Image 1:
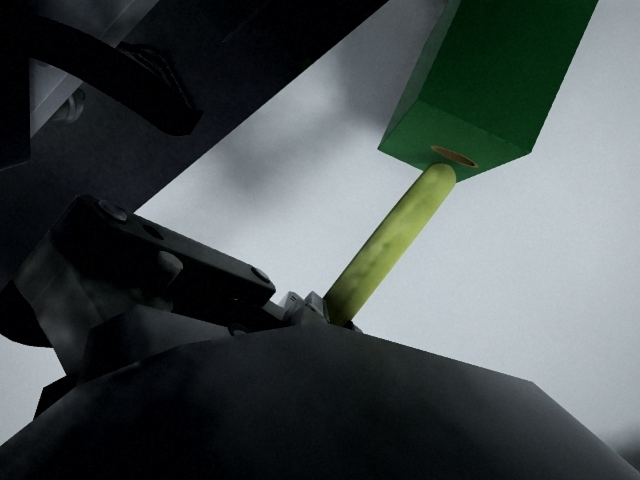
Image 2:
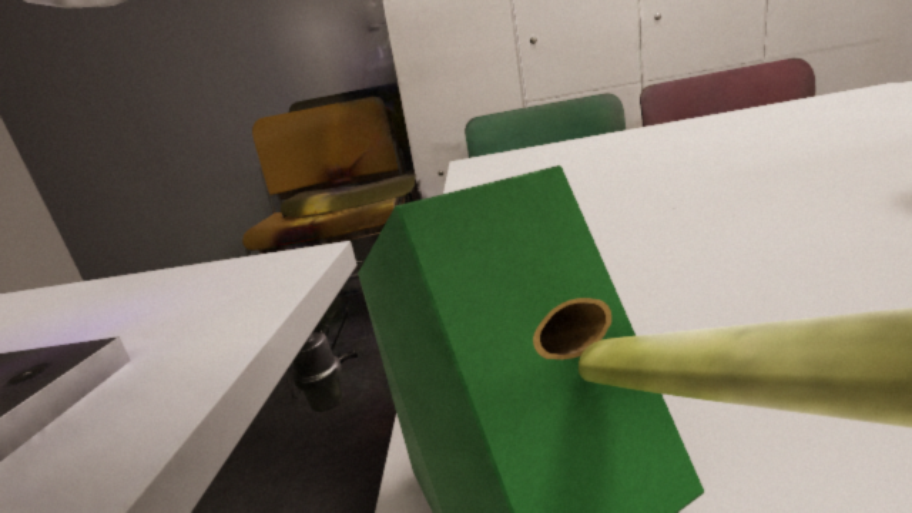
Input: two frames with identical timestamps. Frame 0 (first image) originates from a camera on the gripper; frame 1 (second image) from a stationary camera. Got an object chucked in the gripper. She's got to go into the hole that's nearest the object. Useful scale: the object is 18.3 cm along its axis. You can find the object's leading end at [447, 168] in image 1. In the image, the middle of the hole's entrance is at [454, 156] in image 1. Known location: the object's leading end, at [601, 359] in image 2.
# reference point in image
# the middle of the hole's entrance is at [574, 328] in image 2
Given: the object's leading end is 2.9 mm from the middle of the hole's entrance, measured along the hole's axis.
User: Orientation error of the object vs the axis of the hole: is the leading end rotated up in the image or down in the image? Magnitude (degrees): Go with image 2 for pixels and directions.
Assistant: up, 2 deg

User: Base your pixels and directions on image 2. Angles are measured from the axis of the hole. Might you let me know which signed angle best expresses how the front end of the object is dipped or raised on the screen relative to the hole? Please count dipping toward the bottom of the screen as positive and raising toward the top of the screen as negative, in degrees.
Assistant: -2°

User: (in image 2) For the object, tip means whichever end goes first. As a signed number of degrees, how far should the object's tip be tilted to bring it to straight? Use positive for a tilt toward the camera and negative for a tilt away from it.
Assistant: +14°

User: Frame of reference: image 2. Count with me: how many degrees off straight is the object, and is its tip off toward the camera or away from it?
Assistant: 14 degrees, away from the camera.

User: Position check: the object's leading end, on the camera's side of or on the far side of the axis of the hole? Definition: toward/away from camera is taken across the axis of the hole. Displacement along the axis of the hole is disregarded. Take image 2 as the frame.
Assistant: far side

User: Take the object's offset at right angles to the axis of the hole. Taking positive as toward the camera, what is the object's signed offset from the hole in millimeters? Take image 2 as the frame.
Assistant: -2 mm
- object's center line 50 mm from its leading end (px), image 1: [368, 269]
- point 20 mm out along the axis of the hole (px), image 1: [432, 205]
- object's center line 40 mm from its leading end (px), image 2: [772, 360]
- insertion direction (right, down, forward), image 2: [-0.33, 0.27, 0.90]
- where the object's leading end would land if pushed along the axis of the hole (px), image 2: [592, 360]
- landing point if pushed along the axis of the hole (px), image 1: [450, 161]

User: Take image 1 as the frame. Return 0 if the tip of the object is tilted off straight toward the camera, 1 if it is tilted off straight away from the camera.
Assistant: 1
